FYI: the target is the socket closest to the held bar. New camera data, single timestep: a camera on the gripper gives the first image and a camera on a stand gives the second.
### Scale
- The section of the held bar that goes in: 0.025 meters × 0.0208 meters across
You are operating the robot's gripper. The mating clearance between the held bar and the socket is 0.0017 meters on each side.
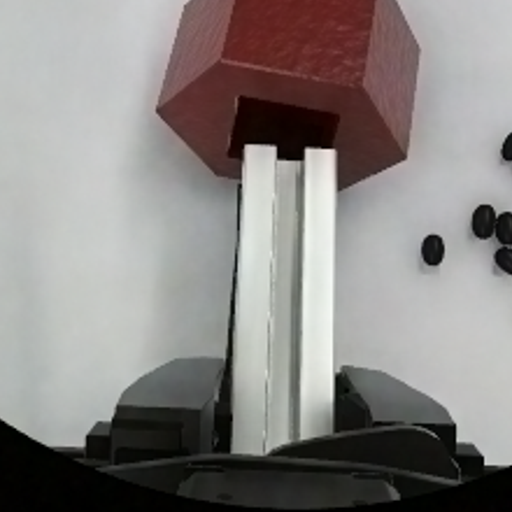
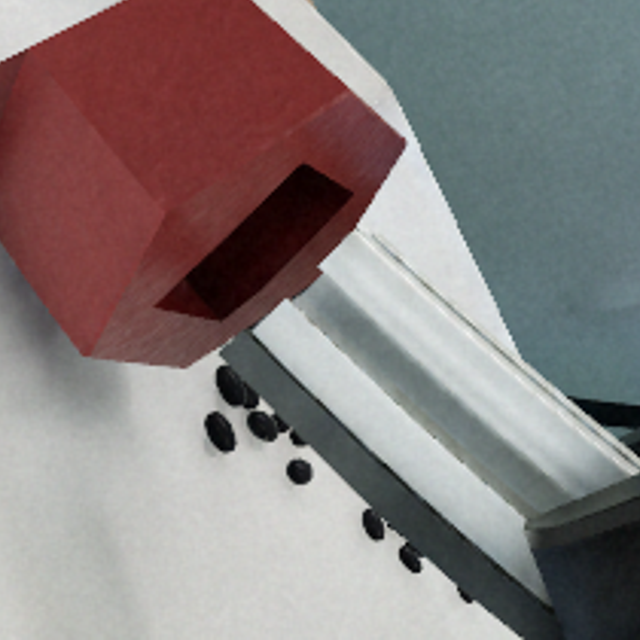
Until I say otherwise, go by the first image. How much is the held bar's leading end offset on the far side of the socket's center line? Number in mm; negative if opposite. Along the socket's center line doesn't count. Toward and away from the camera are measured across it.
0.2
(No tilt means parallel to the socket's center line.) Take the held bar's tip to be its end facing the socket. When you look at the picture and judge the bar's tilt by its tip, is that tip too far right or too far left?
The tip is too far left.
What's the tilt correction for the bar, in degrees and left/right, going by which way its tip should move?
8° right
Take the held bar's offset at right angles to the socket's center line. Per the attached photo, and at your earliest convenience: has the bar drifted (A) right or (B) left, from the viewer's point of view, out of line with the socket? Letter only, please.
A
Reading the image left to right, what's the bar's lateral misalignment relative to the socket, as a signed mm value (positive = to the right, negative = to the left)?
+2.4 mm
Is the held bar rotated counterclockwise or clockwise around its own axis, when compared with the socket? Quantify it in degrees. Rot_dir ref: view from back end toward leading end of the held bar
counterclockwise, 1°
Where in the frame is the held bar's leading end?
(284, 170)
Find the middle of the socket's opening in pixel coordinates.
(280, 137)
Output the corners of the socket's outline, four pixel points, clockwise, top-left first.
(230, 93), (341, 114), (324, 175), (226, 157)
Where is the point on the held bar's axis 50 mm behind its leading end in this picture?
(277, 390)
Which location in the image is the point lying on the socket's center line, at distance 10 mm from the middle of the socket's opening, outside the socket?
(272, 175)
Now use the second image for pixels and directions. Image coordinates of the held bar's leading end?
(302, 290)
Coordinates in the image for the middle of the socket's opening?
(260, 248)
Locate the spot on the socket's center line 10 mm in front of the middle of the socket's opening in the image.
(306, 296)
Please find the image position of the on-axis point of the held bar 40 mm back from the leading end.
(510, 482)
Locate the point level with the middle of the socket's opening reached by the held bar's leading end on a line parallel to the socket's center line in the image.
(265, 252)
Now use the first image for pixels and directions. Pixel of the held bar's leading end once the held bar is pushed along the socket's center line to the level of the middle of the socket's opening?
(290, 139)
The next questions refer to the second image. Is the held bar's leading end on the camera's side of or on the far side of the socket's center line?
far side
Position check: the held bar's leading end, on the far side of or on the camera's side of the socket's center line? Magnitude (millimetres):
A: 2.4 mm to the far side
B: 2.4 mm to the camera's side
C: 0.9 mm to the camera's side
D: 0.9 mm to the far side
A
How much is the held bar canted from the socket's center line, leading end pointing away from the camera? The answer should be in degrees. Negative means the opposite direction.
-8
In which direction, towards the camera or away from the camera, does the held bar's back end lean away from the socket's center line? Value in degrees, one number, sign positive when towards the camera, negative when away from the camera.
-8
